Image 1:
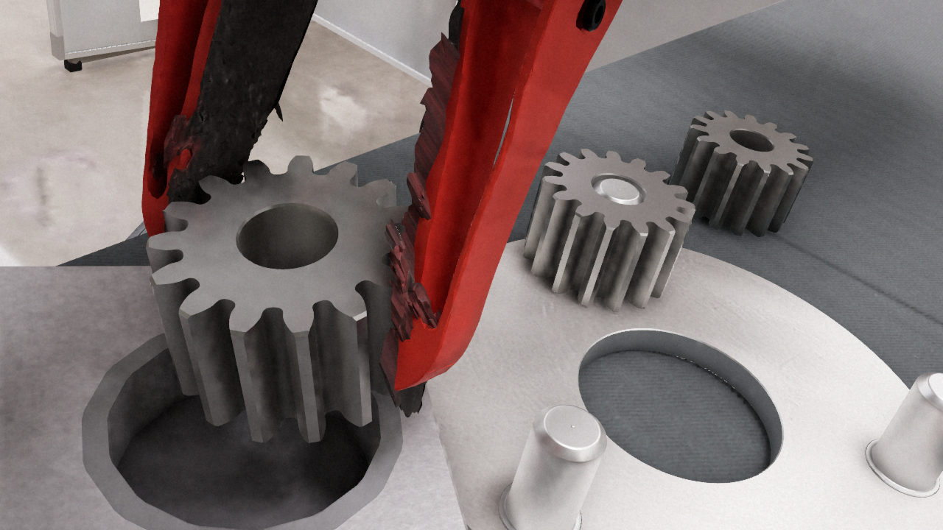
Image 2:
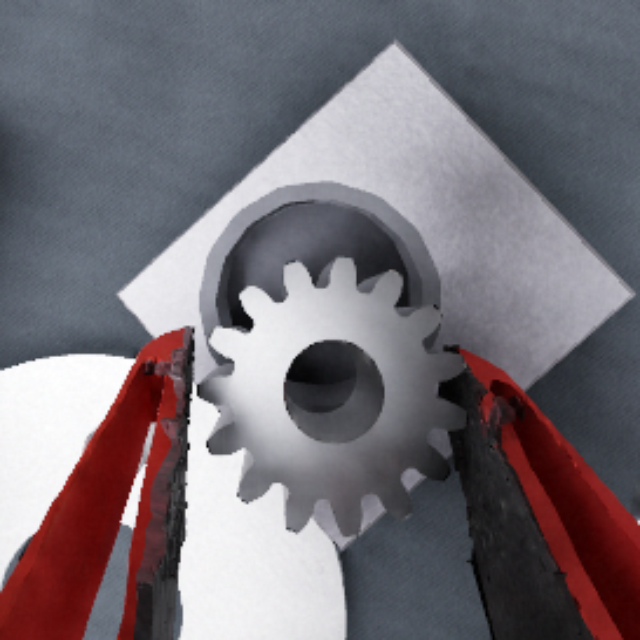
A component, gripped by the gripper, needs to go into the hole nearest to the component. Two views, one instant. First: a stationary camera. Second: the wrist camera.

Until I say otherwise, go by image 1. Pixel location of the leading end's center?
(301,345)

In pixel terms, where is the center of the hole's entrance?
(249,418)

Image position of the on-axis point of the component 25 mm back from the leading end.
(287,237)

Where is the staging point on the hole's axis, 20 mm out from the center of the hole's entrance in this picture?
(254,329)

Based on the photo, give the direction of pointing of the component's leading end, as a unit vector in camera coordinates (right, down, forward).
[-0.05, 0.73, 0.68]

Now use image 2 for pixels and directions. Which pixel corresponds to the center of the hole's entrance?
(318,302)

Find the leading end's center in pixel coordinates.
(318,374)

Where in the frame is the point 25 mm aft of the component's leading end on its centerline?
(333,390)

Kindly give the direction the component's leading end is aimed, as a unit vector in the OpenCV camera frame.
[-0.01, 0.18, 0.98]

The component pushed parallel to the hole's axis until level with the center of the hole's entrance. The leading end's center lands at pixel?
(318,364)

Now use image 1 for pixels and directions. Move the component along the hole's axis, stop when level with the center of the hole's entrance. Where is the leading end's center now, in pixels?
(298,374)

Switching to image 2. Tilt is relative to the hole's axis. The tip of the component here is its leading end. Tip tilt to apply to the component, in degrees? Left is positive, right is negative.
-4°

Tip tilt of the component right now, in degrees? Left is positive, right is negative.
+4°

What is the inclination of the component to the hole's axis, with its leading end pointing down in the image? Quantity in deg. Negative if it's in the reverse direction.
10

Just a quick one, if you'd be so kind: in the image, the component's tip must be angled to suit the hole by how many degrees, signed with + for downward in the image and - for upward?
-10°

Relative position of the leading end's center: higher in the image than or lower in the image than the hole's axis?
lower

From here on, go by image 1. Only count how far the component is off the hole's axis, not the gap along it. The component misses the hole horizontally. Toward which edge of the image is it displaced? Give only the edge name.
right

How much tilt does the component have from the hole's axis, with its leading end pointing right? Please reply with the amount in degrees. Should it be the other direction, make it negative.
9

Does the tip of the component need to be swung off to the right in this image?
No.
